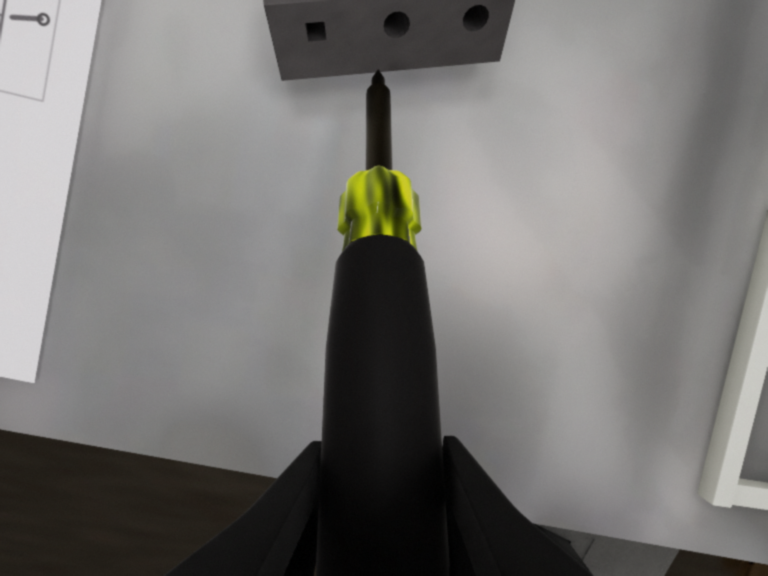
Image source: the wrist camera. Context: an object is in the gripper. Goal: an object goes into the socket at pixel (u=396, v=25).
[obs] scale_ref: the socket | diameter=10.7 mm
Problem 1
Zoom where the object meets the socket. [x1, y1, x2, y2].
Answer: [250, 0, 420, 170]
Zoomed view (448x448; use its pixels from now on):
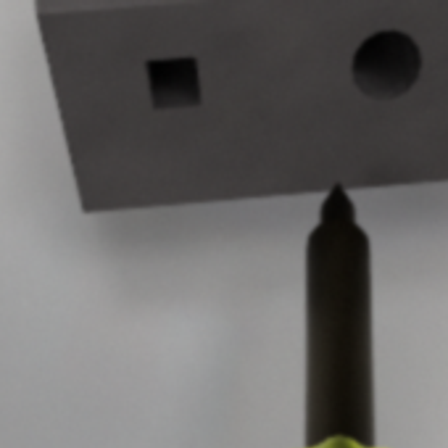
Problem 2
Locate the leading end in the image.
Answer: [337, 181]
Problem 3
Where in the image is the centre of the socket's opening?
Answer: [386, 66]
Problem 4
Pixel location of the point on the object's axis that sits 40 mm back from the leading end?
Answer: [339, 372]
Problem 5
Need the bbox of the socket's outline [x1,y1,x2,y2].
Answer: [351, 30, 421, 99]
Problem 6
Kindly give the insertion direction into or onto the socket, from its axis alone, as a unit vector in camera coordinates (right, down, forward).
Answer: [-0.13, -0.88, 0.46]
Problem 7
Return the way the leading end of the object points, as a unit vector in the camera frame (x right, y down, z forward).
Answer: [-0.01, -0.87, 0.49]
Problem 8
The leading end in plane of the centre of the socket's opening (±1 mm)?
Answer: no
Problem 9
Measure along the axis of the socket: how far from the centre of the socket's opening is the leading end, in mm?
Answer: 16.1 mm
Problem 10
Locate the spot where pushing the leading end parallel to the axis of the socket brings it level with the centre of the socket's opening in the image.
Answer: [324, 113]
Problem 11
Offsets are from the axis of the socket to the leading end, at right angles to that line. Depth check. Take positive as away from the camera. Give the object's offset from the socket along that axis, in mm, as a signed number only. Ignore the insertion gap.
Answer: +4.7
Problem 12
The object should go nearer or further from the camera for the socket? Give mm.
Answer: Nearer, 4.7 mm.
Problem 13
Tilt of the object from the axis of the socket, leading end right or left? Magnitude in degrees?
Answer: right, 6°
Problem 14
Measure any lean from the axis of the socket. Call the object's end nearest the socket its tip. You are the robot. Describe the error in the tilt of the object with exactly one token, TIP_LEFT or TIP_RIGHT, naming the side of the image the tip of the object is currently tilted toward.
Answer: TIP_RIGHT
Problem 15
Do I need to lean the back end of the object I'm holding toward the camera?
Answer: No.
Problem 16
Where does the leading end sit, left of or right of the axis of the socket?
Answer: left
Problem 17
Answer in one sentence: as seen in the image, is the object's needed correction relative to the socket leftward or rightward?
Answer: Its needed correction is rightward.
